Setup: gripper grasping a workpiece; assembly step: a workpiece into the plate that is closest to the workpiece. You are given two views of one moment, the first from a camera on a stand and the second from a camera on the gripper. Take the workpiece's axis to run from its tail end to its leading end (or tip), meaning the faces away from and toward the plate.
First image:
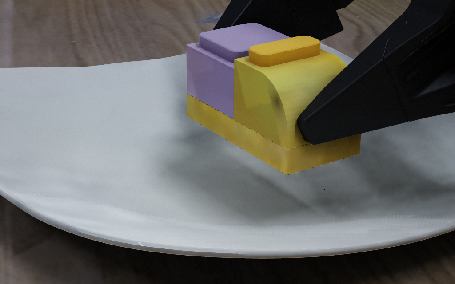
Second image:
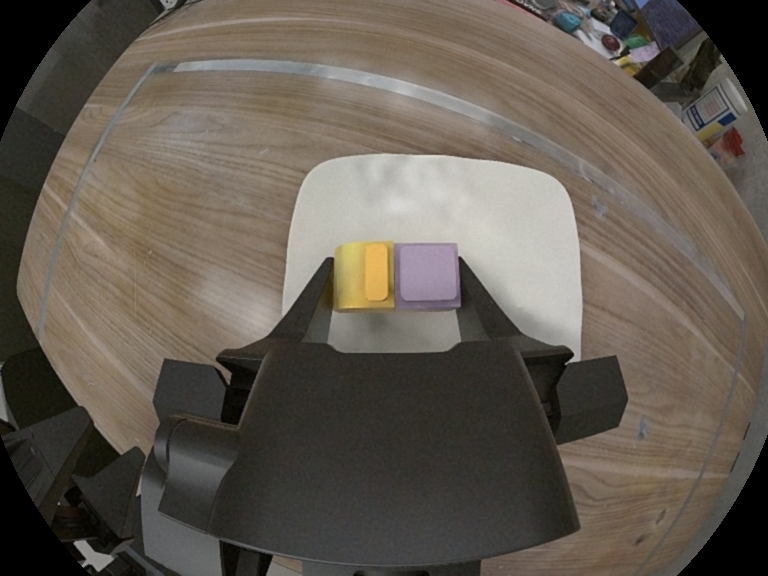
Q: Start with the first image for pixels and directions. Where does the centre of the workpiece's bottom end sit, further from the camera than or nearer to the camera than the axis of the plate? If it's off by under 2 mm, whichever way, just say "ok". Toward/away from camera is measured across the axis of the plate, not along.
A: nearer
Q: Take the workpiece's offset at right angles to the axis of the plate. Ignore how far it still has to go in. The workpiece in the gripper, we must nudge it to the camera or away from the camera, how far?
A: Away from the camera, 34 mm.
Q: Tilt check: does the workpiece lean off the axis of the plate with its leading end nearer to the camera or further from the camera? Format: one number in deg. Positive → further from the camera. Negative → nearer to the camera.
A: 3
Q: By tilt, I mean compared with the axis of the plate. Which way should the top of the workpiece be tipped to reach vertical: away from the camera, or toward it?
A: away
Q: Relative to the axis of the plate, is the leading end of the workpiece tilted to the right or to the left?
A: right
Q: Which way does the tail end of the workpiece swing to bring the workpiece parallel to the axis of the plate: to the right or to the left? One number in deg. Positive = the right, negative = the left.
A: 3
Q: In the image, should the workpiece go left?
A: Yes
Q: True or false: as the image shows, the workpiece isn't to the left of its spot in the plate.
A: True
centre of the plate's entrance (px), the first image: (243, 136)
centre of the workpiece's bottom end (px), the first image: (270, 134)
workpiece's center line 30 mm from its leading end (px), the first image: (271, 57)
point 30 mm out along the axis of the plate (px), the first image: (247, 64)
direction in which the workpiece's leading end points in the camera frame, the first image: [0.00, 0.92, 0.39]
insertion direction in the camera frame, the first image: [-0.05, 0.94, 0.34]
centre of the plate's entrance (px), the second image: (447, 305)
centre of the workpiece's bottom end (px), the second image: (393, 285)
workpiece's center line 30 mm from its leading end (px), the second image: (394, 274)
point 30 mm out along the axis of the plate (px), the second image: (458, 304)
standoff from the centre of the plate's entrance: 14 mm
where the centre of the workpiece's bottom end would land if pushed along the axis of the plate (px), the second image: (393, 287)
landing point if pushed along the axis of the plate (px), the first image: (267, 169)
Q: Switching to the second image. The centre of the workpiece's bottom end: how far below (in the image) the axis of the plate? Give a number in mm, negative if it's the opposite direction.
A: -12
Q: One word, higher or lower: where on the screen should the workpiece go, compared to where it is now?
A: lower
